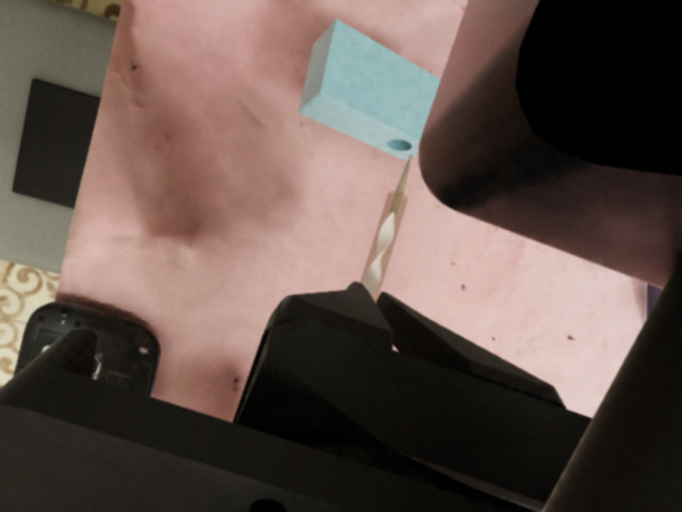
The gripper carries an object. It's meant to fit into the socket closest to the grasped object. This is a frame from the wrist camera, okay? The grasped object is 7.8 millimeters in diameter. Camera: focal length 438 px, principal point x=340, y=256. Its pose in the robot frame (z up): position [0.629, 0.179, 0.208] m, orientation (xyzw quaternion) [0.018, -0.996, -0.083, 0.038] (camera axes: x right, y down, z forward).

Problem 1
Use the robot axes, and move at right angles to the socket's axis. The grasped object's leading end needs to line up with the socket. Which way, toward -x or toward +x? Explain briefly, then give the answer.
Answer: Move to the right ≈ -5.0 mm, along [-0.97, 0.11, 0.20]
Move away from the viewer ≈ 2.2 mm, along [-0.15, 0.35, -0.92]
x: -5.0 × -0.97 + 2.2 × -0.15 = 4.5 mm
Answer: +x
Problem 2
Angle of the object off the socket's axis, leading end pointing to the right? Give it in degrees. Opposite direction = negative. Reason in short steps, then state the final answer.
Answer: Leading end at x=411, y=154
30 mm back along its center line: x=388, y=228
If it were straight, that would be at x=398, y=231
The difference has a component of 10.2 px to the left
At about 2.8 px/mm, that's 10.2 / 2.8 = 3.6 mm
Its back end leans asin(3.6 / 30) = 7° that way, so its leading end points to the right
Answer: 7
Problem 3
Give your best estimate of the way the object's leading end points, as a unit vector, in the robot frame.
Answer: [-0.30, -0.89, -0.36]
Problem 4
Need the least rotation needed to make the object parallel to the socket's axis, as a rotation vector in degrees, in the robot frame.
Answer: [-2, -2, 7]
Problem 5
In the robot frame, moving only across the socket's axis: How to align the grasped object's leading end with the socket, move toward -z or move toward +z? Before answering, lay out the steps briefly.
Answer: Move to the right ≈ -5.0 mm, along [-0.97, 0.11, 0.20]
Move away from the viewer ≈ 2.2 mm, along [-0.15, 0.35, -0.92]
z: -5.0 × 0.2 + 2.2 × -0.92 = -3.0 mm
Answer: -z
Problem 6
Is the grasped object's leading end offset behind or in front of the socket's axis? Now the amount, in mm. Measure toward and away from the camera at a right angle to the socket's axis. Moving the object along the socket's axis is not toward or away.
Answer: in front, 2.2 mm
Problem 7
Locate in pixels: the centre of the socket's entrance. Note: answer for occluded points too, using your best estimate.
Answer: x=399, y=145
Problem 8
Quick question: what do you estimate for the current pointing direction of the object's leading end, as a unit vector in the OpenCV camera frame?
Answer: [0.31, -0.92, 0.23]
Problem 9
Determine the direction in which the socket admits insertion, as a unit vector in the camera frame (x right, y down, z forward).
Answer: [0.19, -0.97, 0.18]
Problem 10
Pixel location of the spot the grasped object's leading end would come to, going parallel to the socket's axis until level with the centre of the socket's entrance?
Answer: x=412, y=144
